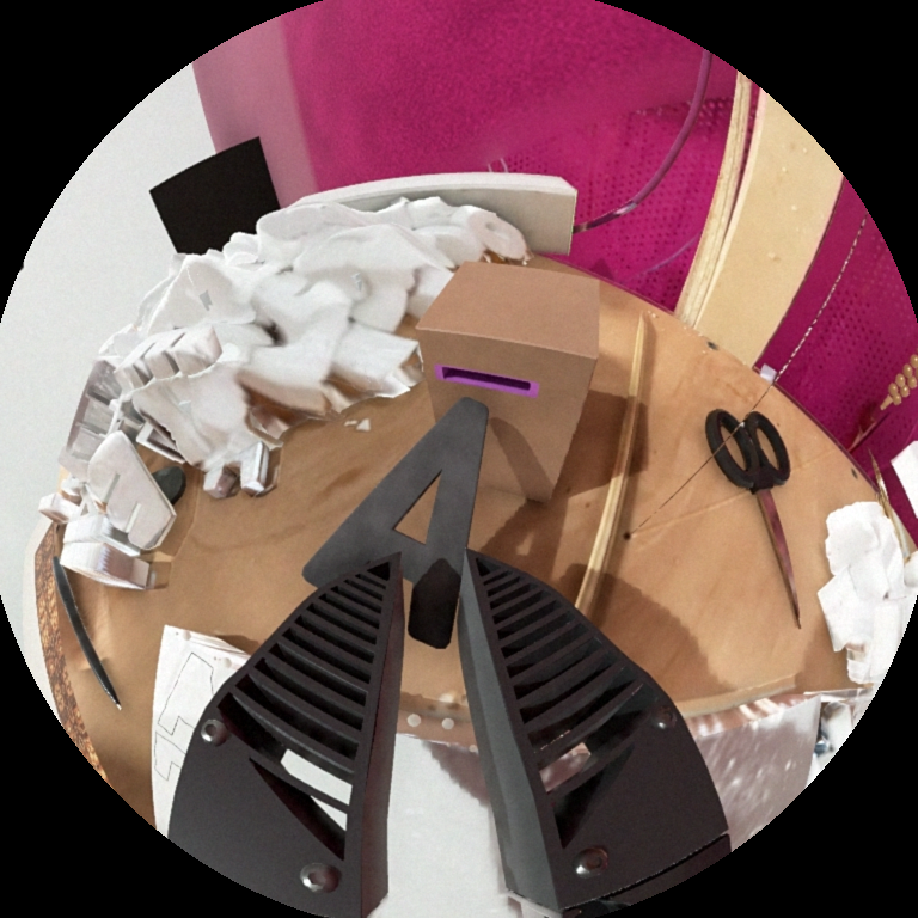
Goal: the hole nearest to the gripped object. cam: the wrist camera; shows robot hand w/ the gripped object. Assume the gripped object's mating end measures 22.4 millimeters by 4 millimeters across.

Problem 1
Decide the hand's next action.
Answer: Swing the gripped object's back end 4.8° to the right and 13.6° nearer to the camera, pivoting on its leading end. Turn it 14.7° anticlockwise, as seen from its back end. Shift the gripped object 5 mm nearer to the camera. Then guide it straight in.
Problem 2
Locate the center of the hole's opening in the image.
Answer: (485, 380)
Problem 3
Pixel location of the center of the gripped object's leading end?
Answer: (476, 403)
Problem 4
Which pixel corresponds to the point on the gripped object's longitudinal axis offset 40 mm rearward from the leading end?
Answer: (404, 547)
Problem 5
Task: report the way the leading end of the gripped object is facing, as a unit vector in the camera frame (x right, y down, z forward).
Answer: [0.43, -0.87, 0.26]
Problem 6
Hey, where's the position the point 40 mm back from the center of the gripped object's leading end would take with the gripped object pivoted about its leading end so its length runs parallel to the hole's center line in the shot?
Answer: (418, 550)
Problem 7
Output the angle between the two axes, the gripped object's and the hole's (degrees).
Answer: 14.4°
